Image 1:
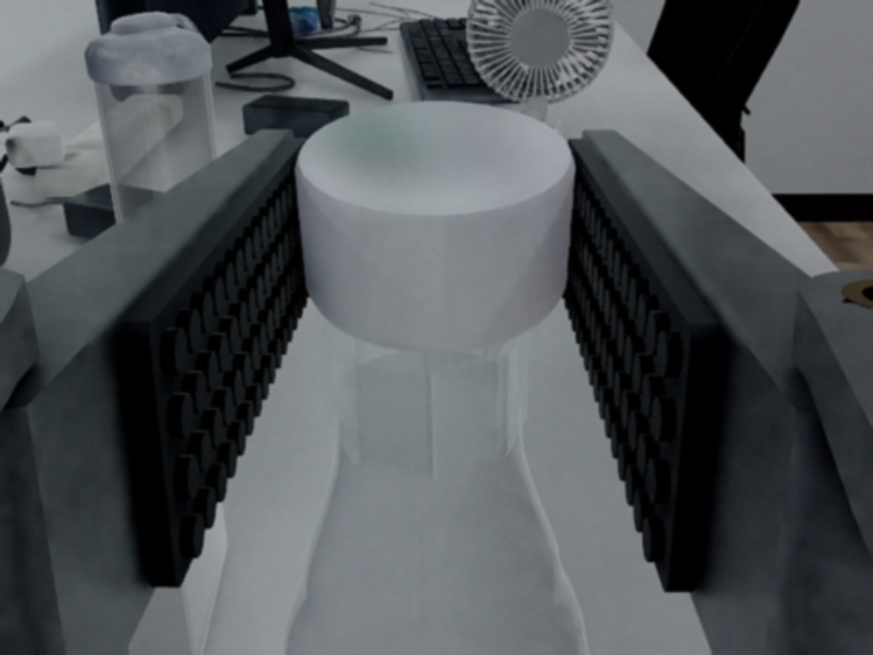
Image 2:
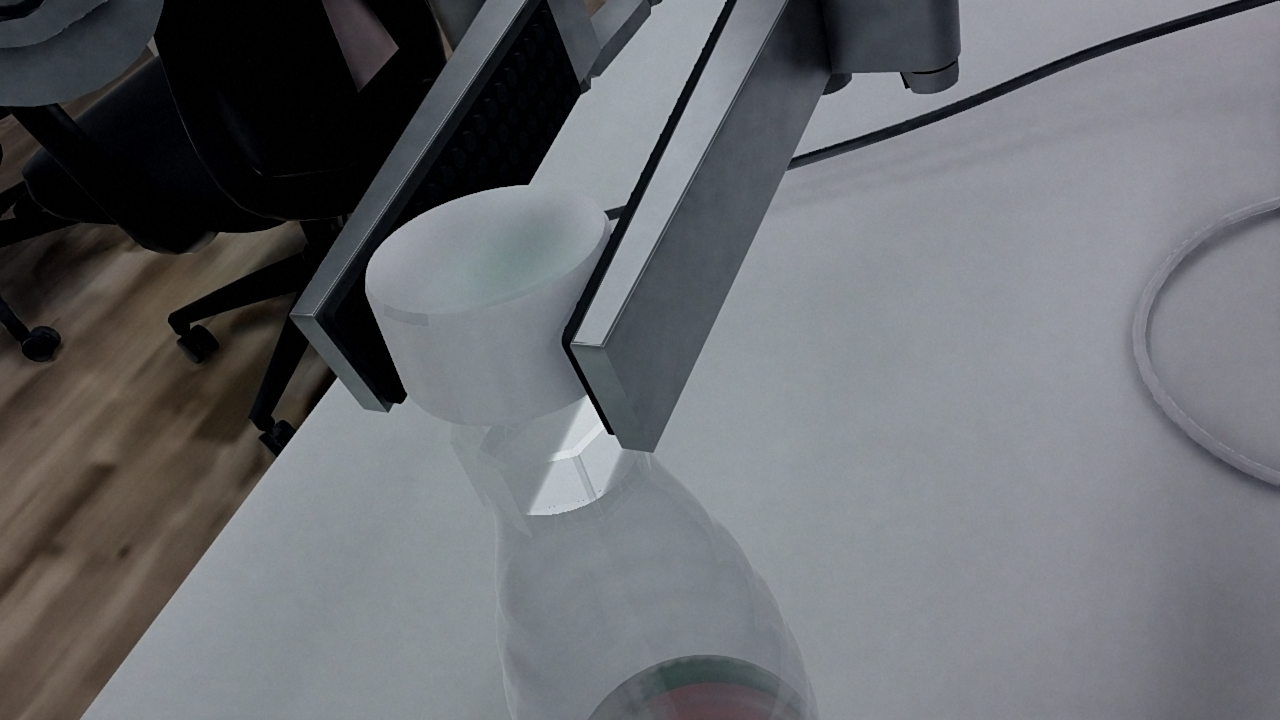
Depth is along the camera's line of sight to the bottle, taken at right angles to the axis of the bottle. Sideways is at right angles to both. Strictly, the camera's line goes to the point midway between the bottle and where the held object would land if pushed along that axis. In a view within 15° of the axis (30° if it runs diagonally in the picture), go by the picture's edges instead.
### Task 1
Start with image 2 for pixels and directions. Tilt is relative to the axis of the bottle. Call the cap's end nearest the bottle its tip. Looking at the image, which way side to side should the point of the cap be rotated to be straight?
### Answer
Right
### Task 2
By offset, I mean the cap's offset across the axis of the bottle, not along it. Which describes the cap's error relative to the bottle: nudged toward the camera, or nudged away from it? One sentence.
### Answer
It's nudged away from the camera.
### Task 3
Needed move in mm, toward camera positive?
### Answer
2 mm
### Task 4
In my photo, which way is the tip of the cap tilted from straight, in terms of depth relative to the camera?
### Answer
Toward the camera
